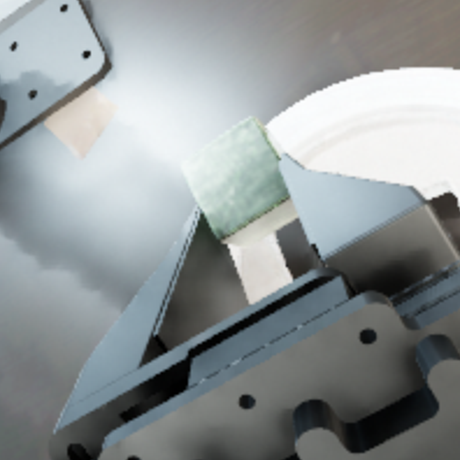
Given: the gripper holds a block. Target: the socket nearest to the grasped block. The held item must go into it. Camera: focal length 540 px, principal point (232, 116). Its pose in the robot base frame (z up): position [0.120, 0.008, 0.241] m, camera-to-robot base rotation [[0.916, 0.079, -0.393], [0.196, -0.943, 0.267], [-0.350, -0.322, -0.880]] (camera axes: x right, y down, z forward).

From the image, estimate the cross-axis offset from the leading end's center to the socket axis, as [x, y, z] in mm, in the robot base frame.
[11.4, -4.3, 0.0]
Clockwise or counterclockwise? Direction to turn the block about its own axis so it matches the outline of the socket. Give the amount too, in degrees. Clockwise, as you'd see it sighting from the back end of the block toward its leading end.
clockwise, 6°
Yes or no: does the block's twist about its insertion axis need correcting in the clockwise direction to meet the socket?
Yes
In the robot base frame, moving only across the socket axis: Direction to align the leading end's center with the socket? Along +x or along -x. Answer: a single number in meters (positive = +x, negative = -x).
0.011
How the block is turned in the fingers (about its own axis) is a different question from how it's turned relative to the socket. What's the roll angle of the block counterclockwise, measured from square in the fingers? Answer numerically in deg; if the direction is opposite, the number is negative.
2
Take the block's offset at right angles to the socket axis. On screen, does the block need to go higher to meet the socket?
No
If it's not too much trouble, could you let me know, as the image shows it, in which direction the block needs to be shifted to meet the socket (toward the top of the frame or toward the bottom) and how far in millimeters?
Toward the bottom of the frame, 7 mm
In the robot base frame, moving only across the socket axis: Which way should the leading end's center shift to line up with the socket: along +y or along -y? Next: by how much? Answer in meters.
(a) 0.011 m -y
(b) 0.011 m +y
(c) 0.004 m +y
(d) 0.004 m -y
d
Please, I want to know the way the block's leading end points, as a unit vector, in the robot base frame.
[-0.04, 0.03, -1.00]
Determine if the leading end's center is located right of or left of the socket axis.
left
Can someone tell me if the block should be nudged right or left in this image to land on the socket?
It should be nudged right.
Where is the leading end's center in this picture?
(261, 192)
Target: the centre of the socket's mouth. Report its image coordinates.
(315, 225)
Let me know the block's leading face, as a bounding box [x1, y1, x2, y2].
[209, 136, 318, 250]
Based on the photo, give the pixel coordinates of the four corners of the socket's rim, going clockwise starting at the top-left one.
(261, 207), (337, 169), (376, 245), (293, 284)
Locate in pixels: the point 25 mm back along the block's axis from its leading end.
(240, 178)
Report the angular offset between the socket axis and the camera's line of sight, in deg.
15°
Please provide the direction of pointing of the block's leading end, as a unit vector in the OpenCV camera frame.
[0.32, 0.29, 0.90]
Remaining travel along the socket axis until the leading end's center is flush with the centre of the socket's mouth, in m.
Can't tell exactly from nearly end-on: about 0.030 to 0.054 m. A look from the side would settle it.
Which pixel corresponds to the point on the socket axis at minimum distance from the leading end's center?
(290, 208)
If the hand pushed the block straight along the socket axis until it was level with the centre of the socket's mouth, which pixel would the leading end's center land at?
(290, 211)
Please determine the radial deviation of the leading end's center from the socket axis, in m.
0.012 m
